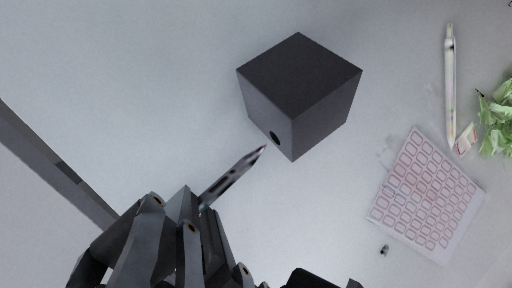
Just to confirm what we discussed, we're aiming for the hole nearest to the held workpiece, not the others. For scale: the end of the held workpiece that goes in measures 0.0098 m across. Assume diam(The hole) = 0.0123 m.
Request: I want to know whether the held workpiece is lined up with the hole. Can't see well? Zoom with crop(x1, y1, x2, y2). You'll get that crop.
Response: crop(200, 80, 300, 180)
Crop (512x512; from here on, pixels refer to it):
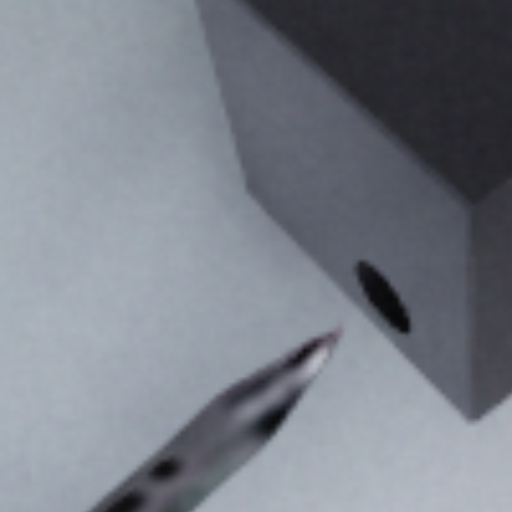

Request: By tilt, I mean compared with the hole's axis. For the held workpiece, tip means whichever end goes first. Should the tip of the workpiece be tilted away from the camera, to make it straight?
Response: Yes

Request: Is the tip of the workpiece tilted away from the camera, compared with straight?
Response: No

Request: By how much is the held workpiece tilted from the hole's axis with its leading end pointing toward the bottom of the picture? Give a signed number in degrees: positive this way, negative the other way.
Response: -6

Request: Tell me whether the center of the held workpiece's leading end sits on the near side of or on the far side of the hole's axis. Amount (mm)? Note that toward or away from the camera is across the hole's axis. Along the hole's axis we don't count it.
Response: Unclear from this view: somewhere between 4.0 mm to the near side and 7.0 mm to the far side. A closer look or another angle would help.

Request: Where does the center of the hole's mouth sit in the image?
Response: [382, 297]

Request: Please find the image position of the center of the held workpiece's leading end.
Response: [343, 328]

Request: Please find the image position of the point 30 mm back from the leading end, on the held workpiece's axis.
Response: [181, 473]

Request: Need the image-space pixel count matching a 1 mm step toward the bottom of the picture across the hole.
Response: 7.1

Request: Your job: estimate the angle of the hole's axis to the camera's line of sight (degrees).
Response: 73°

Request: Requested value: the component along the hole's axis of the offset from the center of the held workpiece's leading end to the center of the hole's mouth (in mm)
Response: 7.3 mm

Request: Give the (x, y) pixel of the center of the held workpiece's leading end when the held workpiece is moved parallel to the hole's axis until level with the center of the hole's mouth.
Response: [384, 299]
